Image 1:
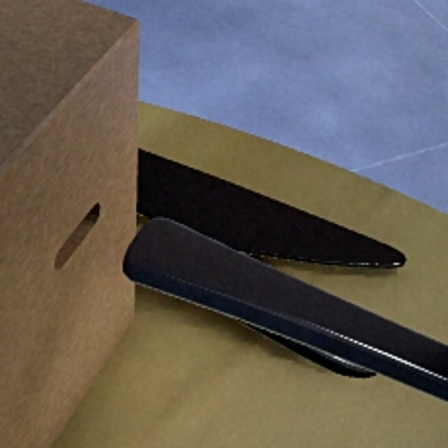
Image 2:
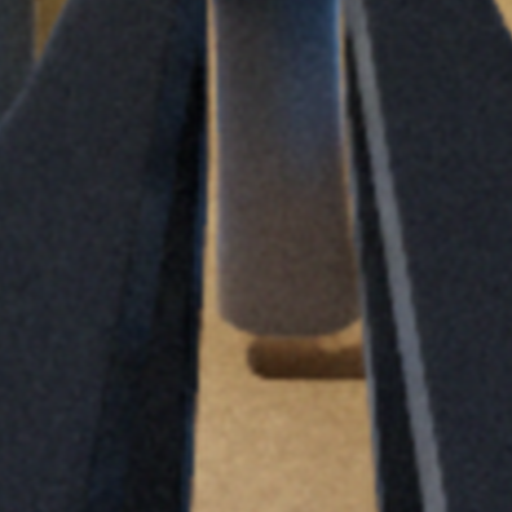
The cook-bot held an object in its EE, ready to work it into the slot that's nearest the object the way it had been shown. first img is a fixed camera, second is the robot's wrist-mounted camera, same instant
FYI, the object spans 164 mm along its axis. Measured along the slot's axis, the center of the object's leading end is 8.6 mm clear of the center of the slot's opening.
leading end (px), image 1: (134,243)
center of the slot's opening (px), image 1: (78,235)
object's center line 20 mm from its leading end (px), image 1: (248,291)
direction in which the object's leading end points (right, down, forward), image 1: [-0.92, -0.38, 0.11]
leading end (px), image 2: (291,318)
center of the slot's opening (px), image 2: (322,356)
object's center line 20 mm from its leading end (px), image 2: (287,208)
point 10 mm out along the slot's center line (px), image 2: (322,313)
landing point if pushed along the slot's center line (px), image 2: (292,354)
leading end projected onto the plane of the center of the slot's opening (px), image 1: (87,225)
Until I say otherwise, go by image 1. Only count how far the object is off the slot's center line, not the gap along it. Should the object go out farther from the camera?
No
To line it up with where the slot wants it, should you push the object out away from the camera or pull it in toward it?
Pull in
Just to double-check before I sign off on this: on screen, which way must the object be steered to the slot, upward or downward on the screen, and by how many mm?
Downward, 2.1 mm
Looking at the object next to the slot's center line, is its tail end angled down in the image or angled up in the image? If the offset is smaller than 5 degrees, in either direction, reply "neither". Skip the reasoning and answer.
neither
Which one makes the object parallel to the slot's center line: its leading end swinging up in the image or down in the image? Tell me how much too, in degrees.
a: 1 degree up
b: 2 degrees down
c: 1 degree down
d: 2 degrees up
b
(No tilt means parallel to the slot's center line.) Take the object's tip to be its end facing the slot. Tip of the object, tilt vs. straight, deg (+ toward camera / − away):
3°
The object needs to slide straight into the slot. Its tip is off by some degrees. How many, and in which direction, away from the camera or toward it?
3 degrees, toward the camera.
